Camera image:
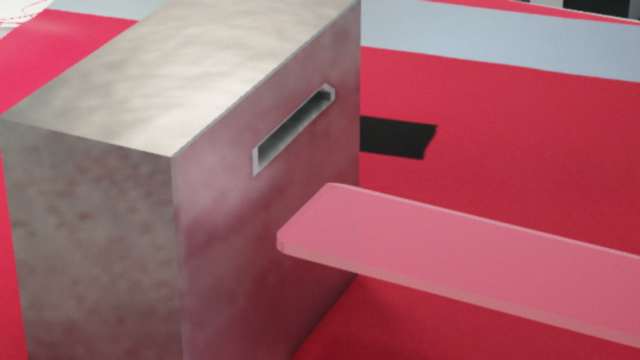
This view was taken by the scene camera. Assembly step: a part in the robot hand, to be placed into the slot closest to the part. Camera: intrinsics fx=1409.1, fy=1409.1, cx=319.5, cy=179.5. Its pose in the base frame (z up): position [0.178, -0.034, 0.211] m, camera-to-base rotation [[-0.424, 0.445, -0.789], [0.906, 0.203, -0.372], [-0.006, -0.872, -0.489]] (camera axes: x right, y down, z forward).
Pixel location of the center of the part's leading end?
x=303, y=211

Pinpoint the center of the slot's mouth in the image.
x=296, y=123

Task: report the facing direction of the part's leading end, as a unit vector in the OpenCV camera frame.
[-0.91, -0.22, 0.35]

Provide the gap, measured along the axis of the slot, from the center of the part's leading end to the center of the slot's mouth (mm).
8.3 mm

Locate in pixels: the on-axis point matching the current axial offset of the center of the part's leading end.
x=329, y=129

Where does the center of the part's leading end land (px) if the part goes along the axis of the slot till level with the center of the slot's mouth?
x=269, y=203

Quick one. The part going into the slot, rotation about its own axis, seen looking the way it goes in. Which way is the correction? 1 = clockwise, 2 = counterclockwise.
2

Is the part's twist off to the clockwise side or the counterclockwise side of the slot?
clockwise

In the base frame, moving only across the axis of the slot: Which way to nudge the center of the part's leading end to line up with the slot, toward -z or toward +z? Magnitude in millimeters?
+z, 13.8 mm

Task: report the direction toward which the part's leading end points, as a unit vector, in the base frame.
[0.02, -1.00, 0.03]

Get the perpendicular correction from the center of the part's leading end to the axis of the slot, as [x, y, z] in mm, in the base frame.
[-13.9, 0.0, 13.8]

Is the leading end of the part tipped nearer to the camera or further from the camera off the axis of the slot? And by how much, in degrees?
Nearer, 1.7°

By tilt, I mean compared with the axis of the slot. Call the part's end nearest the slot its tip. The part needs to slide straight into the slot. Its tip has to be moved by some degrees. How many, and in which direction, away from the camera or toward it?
1.7 degrees, away from the camera.

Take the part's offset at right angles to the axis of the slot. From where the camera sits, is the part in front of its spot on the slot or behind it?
in front

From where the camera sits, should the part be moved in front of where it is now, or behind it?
behind

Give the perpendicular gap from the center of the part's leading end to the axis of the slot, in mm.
19.6 mm
